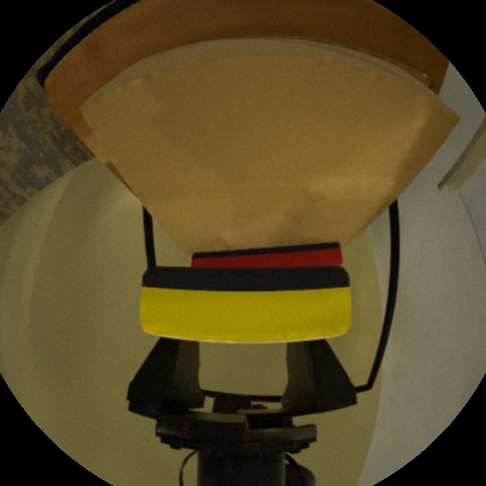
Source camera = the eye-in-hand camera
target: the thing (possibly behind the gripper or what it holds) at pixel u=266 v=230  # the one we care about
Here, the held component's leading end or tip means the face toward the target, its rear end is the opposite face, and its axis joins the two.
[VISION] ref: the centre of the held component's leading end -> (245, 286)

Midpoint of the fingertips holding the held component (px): (244, 296)
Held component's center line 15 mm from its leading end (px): (245, 309)
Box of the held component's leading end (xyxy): [152, 263, 343, 292]
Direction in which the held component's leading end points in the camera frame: [0.01, -0.95, 0.32]

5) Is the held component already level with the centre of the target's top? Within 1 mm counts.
No
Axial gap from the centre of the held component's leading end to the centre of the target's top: 42.3 mm
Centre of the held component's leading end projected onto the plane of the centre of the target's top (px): (246, 229)
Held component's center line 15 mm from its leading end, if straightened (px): (245, 309)

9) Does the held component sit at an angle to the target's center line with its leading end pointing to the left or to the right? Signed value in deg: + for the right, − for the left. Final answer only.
0

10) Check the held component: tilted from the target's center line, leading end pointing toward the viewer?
Yes

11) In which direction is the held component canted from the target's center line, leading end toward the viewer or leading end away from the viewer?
Toward

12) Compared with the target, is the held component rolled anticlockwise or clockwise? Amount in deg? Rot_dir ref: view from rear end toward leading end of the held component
0 degrees
